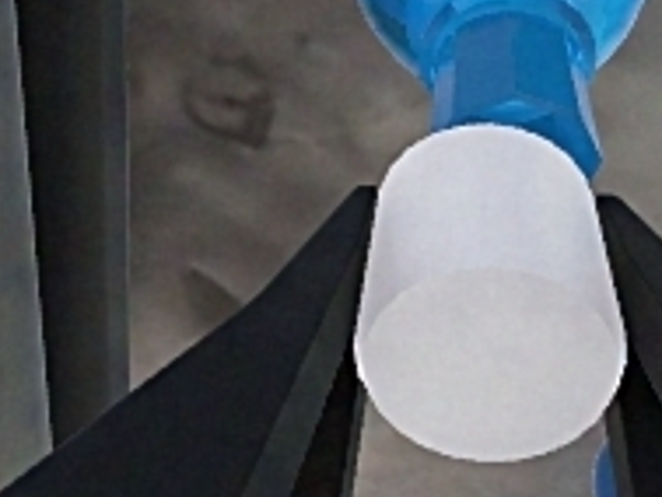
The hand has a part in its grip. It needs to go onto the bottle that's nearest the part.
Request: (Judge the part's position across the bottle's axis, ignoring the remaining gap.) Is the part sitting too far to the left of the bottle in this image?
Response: Yes
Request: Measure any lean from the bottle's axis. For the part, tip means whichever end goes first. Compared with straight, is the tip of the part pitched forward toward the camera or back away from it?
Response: The tip is pitched back away from the camera.
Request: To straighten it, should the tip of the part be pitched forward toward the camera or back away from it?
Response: The tip should be pitched forward toward the camera.
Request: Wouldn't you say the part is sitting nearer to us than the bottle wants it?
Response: No
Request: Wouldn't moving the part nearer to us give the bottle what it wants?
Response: Yes
